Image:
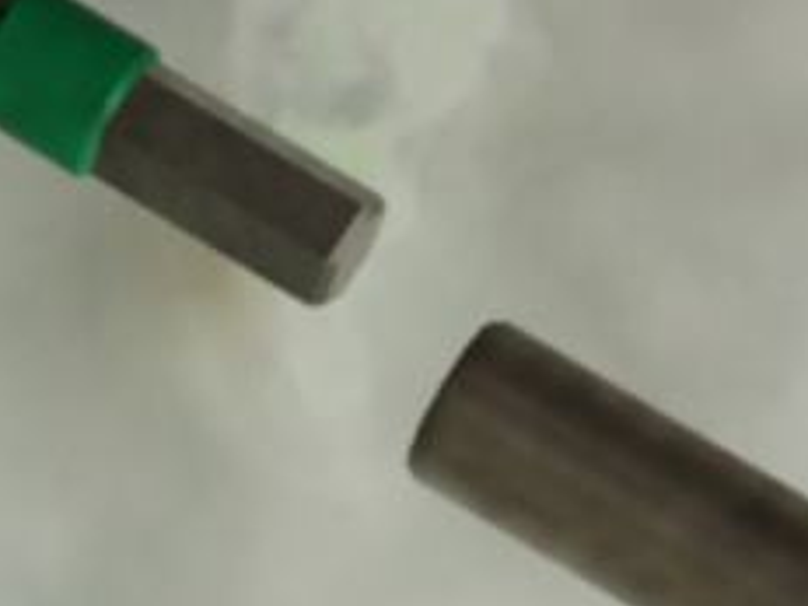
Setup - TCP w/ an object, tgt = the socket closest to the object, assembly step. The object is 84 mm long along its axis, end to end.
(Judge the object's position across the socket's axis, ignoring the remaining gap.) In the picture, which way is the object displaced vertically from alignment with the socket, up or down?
Up
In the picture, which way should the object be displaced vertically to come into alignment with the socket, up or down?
Down
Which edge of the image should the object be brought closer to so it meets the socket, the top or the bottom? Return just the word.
bottom
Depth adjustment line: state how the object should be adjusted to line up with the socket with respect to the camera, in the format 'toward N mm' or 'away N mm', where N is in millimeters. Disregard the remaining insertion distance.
toward 2.9 mm
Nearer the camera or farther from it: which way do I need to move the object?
Nearer the camera.
